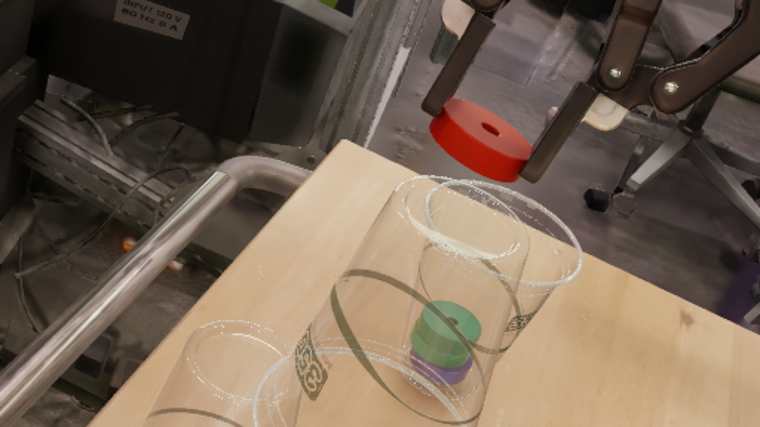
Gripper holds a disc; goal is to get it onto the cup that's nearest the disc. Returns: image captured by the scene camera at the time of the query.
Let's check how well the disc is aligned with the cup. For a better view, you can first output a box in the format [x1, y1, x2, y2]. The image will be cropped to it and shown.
[300, 50, 540, 290]
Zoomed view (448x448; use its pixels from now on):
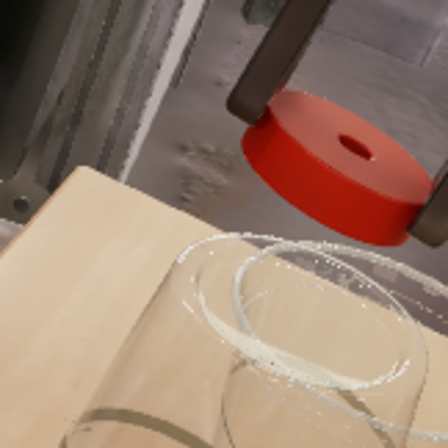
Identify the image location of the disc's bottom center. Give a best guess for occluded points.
[324, 188]
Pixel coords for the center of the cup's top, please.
[298, 322]
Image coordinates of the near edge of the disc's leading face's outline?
[312, 219]
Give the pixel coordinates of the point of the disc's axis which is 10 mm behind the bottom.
[352, 145]
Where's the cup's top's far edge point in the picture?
[319, 273]
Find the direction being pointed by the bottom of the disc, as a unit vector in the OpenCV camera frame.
[-0.48, 0.78, 0.41]
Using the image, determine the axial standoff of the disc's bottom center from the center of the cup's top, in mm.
19.7 mm
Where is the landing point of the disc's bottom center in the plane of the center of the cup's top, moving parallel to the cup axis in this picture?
[287, 272]
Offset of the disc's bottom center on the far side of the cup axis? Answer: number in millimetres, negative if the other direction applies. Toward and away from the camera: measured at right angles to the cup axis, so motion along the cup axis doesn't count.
15.9
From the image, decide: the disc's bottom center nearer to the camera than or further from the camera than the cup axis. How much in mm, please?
Further, 15.9 mm
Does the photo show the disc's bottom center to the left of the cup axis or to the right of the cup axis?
Left
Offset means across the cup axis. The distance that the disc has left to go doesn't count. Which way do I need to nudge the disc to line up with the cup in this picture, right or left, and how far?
Right, 5.7 mm
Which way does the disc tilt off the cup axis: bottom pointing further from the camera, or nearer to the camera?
Nearer
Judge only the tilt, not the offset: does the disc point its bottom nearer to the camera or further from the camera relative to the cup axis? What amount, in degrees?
Nearer, 8°
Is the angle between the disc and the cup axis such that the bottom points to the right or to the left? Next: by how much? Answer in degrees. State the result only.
Left, 8°
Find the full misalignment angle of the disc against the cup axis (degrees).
11°
